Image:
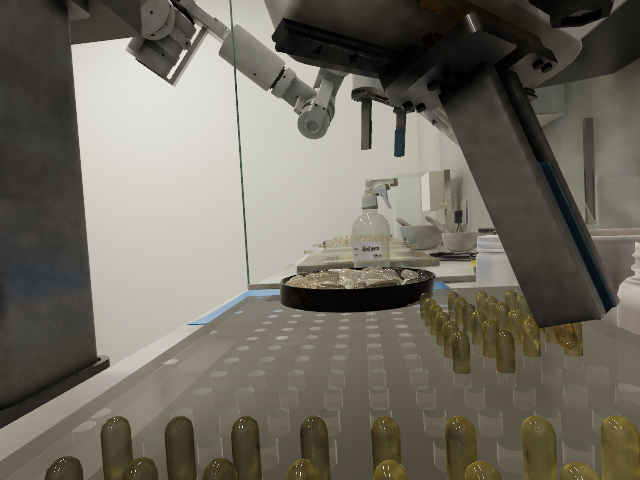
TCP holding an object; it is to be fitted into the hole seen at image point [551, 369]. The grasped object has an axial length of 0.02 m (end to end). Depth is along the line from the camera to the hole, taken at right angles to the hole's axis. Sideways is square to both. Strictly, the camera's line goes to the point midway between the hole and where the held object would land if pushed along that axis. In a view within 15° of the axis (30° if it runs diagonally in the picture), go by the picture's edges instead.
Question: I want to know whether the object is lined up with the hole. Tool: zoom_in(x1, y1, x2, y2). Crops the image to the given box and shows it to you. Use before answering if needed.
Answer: zoom_in(520, 300, 640, 420)
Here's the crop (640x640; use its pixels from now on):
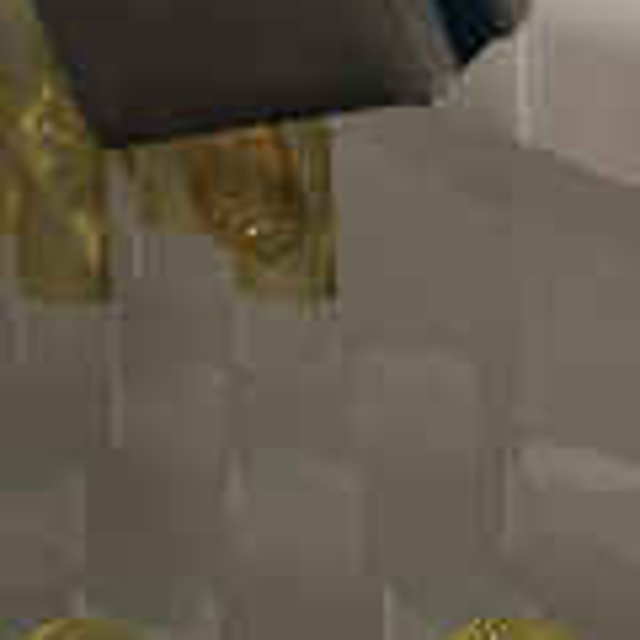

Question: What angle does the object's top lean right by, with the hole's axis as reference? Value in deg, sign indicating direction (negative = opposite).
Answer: -14

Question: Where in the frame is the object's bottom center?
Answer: (267, 260)

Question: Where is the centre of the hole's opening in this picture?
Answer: (166, 370)

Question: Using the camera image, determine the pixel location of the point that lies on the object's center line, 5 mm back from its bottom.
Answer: (243, 183)

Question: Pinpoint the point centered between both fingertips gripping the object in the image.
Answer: (310, 72)

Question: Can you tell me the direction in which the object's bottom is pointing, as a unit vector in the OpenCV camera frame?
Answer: [0.23, 0.96, -0.14]

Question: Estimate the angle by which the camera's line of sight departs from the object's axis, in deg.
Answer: 77

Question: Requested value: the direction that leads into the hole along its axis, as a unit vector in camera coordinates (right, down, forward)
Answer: [0.06, 1.00, 0.04]

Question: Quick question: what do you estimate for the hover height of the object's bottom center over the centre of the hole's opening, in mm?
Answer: 8.4

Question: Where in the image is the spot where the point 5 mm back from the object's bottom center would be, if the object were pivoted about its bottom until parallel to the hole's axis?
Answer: (265, 184)

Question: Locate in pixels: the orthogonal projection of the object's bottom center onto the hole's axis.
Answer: (161, 246)

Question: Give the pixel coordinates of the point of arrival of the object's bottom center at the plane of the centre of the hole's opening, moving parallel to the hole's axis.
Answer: (271, 388)
